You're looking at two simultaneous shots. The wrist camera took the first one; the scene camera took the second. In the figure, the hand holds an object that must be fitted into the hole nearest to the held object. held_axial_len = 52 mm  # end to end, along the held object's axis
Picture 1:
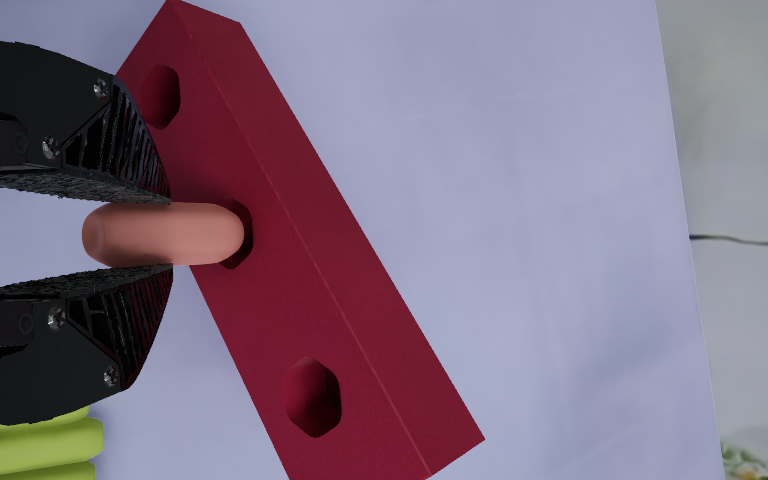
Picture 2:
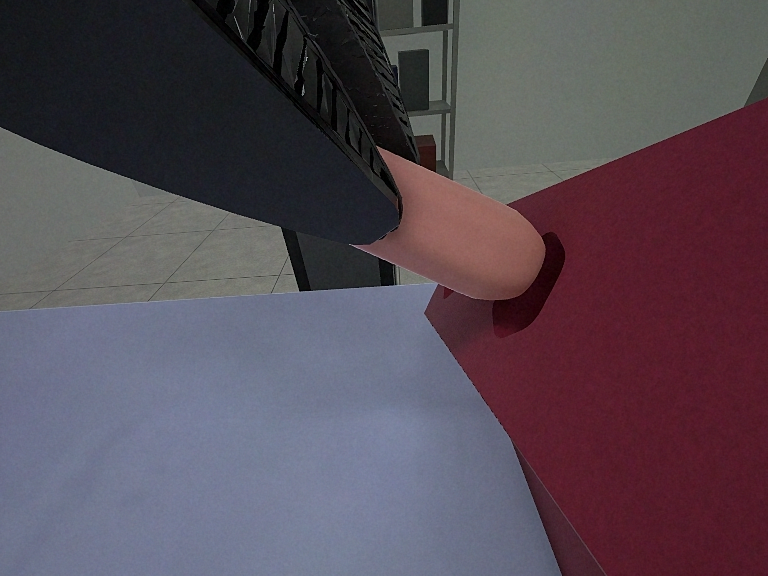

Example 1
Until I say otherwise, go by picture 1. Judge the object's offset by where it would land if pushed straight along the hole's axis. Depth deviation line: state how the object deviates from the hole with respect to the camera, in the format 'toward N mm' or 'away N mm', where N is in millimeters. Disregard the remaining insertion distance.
toward 4 mm
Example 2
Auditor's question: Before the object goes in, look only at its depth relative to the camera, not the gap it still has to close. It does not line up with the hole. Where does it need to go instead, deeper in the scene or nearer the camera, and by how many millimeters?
Deeper in the scene, 4 mm
